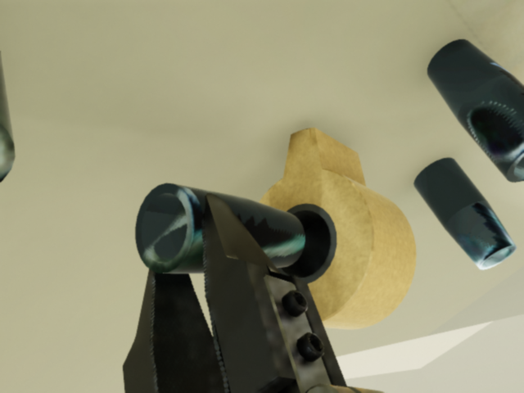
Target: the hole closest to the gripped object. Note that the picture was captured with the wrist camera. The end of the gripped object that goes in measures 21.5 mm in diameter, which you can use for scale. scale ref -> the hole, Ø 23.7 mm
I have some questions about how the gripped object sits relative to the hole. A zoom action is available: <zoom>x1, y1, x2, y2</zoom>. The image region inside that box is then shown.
<zoom>130, 120, 380, 370</zoom>
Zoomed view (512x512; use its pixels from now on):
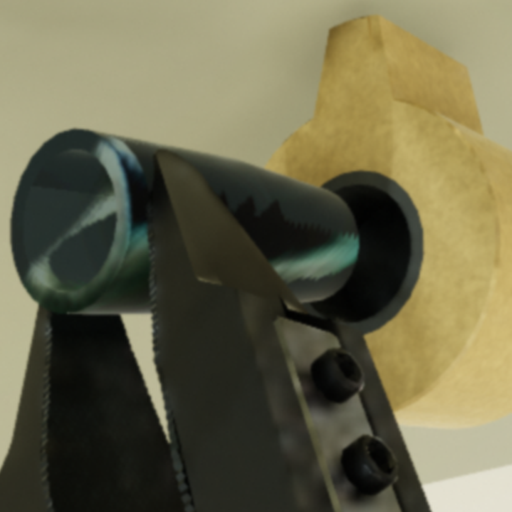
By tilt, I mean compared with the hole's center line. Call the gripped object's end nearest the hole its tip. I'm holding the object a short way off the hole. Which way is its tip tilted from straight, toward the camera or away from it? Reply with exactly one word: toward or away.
away
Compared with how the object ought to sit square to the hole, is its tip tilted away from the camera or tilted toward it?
Away from the camera
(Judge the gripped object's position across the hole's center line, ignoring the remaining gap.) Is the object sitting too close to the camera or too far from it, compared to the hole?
Too far
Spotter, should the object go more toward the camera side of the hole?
Yes
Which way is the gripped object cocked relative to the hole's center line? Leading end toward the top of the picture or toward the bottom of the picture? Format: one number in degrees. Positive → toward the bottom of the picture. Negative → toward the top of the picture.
-6
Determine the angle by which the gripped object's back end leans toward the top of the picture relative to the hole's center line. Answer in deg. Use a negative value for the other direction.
-6
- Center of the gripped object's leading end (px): (312, 244)
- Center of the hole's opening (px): (351, 252)
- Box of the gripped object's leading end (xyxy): [267, 186, 359, 302]
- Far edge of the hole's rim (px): (299, 237)
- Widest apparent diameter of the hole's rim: 141 px
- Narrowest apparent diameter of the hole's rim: 112 px
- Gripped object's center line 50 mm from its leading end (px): (79, 221)
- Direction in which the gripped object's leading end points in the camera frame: [0.63, 0.12, 0.77]
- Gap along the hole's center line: 7.8 mm
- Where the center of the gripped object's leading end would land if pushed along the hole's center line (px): (339, 252)
